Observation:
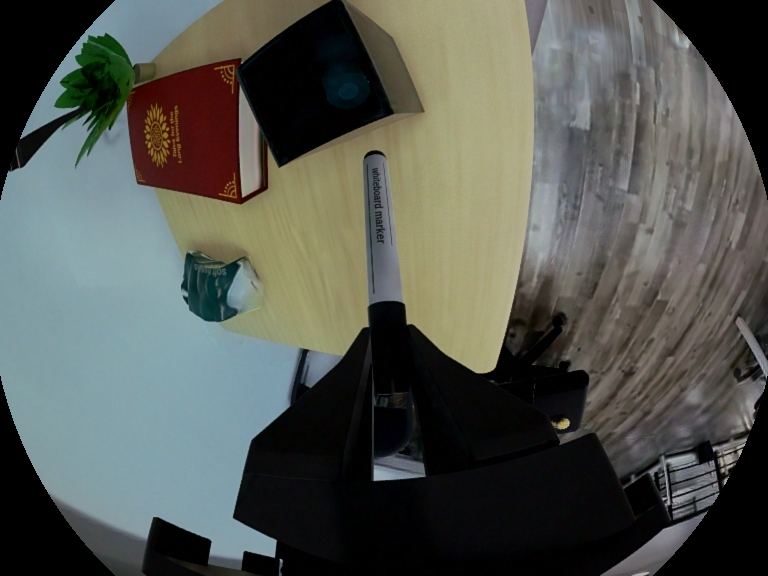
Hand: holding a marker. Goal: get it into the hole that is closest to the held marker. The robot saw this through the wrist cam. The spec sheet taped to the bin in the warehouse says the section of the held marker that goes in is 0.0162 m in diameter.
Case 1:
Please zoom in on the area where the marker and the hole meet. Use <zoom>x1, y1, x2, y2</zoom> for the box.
<zoom>230, 40, 450, 260</zoom>
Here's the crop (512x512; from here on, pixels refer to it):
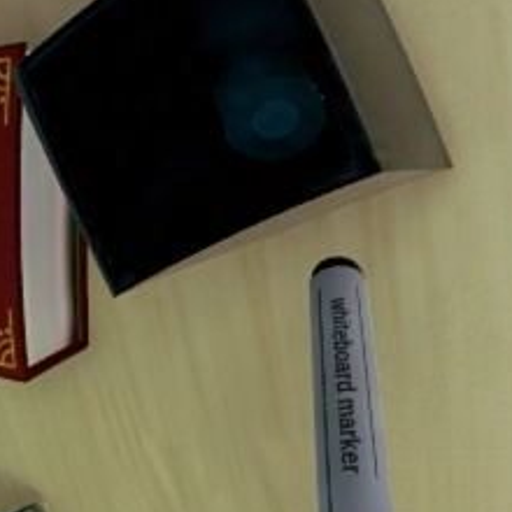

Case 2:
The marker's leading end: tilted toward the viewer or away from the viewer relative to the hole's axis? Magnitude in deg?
7° away

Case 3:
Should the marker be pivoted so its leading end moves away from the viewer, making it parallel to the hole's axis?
no

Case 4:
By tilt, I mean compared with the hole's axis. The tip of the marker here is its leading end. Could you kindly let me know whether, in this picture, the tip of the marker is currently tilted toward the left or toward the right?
The tip is tilted toward the right.

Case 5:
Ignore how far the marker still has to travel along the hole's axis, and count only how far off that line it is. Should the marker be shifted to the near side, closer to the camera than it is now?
Yes

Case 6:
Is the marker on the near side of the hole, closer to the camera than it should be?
No

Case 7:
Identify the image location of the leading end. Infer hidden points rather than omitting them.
(337,273)

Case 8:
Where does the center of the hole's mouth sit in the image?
(275,119)

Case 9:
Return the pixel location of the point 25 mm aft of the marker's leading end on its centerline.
(341,333)

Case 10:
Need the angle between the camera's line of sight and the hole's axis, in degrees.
29

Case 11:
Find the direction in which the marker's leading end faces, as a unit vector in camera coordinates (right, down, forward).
[-0.07, -0.91, 0.40]

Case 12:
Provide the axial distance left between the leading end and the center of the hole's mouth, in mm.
87

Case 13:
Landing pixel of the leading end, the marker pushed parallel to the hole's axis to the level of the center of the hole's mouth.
(278,133)

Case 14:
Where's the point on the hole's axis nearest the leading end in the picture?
(334,257)

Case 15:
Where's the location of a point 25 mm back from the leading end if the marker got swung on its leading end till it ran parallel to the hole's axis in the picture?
(361,334)

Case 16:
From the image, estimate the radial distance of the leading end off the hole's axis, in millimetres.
6
